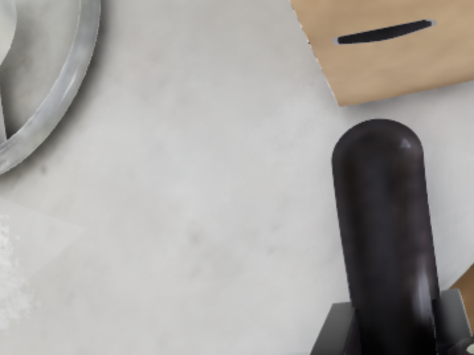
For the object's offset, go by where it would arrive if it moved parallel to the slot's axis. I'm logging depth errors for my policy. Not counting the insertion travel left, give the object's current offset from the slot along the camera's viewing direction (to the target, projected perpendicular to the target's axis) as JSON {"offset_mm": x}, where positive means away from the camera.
{"offset_mm": 15.1}
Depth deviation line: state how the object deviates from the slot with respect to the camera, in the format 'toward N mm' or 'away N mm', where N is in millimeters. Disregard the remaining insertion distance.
away 15.1 mm
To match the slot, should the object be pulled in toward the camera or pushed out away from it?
Pulled in
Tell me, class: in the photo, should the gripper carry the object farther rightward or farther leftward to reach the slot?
It should carry it farther rightward.
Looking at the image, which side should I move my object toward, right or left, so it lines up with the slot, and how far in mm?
Right, 7.8 mm
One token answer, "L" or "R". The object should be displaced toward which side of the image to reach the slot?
R
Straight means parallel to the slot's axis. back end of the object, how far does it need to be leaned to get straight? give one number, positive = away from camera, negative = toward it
+4°
